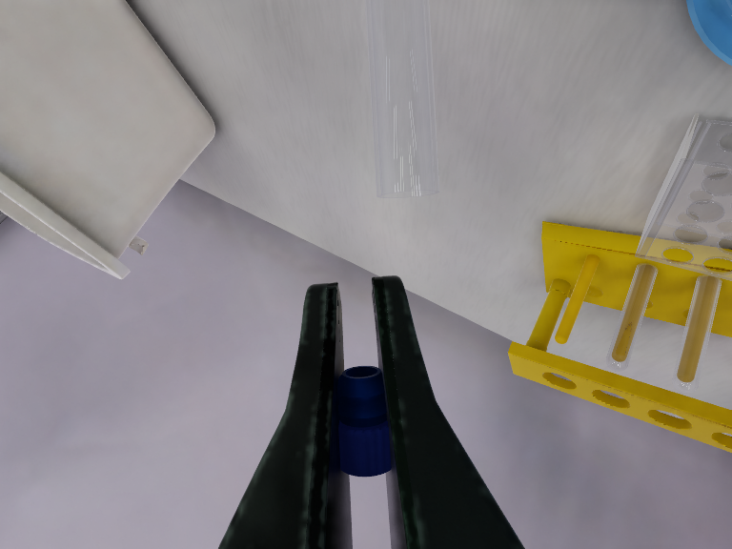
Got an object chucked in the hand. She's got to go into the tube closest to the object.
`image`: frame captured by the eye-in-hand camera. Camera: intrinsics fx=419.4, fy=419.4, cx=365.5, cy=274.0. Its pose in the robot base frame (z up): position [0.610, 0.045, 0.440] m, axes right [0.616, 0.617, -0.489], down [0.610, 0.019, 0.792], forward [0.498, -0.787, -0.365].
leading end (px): [361, 371]
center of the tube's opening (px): [408, 194]
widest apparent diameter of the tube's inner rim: 54 px
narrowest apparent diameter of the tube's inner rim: 6 px
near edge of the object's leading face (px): [360, 380]
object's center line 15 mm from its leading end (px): [367, 445]
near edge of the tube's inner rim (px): [409, 191]
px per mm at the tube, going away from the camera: 0.7
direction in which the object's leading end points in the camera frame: [-0.07, -0.99, -0.09]
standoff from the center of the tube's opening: 33.5 mm
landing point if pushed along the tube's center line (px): [349, 197]
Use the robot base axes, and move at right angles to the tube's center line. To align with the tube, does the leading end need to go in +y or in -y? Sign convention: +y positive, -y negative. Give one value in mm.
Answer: 5.8
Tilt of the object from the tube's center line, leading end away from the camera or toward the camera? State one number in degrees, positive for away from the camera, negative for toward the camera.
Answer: -1
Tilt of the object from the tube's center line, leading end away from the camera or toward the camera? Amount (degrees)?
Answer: toward, 1 deg
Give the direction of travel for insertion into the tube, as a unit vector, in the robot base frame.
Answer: [-0.69, 0.00, -0.73]
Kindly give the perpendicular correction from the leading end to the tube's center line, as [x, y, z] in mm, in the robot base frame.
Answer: [7.0, 5.8, -6.6]
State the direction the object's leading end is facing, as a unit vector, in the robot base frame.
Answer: [-0.69, 0.01, -0.72]
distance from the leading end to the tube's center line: 11.2 mm
